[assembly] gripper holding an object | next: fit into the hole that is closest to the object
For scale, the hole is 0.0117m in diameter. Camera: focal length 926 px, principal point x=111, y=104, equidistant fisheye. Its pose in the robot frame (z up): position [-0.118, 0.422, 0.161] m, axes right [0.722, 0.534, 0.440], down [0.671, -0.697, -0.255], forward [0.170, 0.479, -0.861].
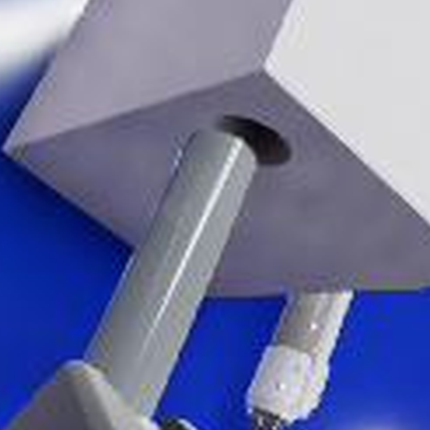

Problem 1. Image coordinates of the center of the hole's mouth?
x=250, y=141
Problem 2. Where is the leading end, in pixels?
x=221, y=151
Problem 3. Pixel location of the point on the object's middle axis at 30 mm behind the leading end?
x=134, y=351
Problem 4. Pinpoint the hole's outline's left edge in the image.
x=210, y=124
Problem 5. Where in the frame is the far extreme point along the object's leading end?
x=214, y=168
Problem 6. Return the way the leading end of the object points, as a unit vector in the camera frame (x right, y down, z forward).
[0.40, -0.77, 0.50]
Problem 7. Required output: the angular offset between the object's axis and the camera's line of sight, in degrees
60°
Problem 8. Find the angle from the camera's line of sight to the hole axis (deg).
62°
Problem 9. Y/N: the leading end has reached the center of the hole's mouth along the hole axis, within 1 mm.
no
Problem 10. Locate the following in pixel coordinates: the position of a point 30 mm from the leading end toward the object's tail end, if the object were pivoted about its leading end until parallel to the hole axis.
x=129, y=352
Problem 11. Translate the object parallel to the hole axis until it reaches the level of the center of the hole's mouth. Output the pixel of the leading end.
x=231, y=130
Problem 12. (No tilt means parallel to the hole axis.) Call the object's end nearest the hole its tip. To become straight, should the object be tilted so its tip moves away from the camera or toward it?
It should be tilted so its tip moves toward the camera.
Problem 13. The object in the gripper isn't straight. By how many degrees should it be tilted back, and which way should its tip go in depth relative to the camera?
3°, tip toward the camera
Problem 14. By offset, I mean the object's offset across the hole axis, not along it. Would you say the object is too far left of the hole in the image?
Yes
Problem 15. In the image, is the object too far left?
Yes
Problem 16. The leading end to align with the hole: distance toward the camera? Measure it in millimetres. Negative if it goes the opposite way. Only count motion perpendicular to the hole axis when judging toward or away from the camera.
-0.7
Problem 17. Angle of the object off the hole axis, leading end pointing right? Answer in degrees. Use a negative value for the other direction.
-1
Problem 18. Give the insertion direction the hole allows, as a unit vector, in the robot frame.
[-0.15, 0.99, 0.00]
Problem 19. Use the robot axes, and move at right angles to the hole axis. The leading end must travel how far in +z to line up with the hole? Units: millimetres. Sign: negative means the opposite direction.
0.7
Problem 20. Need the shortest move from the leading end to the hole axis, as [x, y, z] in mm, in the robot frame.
[3.0, 0.5, 0.7]
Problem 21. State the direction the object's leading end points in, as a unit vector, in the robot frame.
[-0.14, 0.99, -0.06]
